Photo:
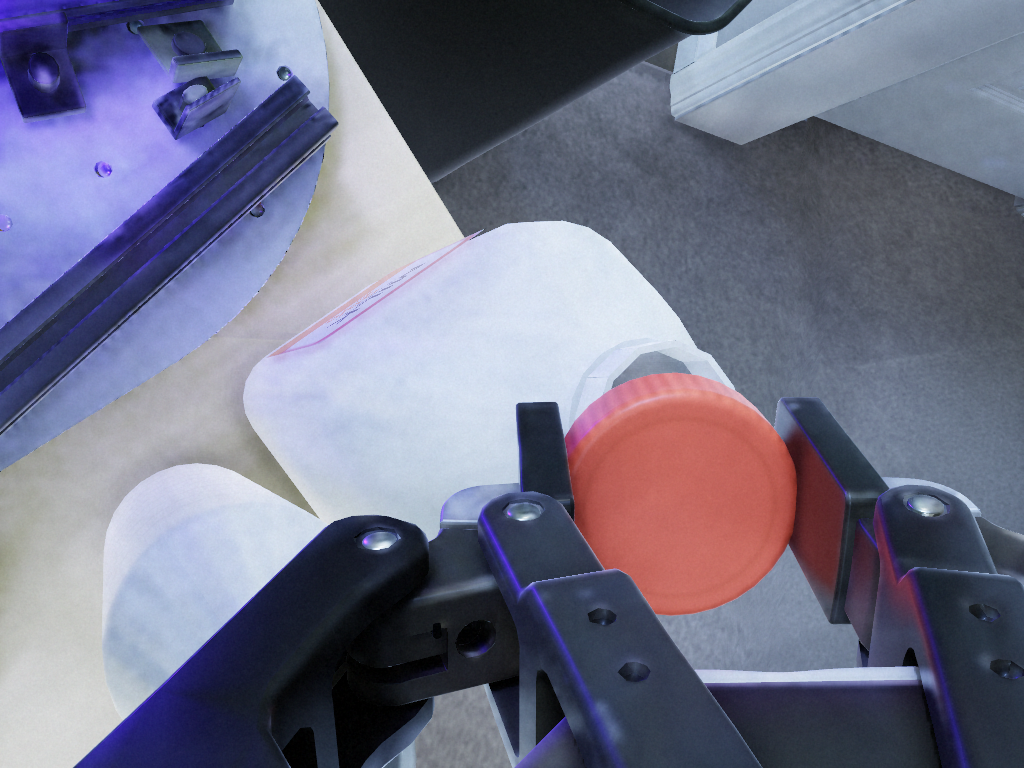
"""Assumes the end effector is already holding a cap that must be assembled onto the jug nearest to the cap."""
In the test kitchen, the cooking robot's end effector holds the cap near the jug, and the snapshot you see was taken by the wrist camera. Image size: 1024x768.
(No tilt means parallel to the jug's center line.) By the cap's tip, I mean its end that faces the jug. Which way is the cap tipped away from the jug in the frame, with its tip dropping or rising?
rising

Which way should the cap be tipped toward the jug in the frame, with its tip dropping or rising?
dropping

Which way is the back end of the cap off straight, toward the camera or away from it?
Toward the camera, by 21°.

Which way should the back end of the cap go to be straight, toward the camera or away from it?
Away from the camera, by 21°.

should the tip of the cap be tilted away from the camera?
no

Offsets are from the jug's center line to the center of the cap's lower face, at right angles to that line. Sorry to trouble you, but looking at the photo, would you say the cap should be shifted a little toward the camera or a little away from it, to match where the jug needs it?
away

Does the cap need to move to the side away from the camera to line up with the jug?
Yes

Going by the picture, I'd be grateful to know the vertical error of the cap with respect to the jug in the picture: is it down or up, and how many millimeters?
Down, 10.5 mm

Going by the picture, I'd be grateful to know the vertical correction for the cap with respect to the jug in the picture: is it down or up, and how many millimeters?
Up, 10.5 mm

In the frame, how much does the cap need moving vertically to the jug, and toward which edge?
10.5 mm, toward the top edge
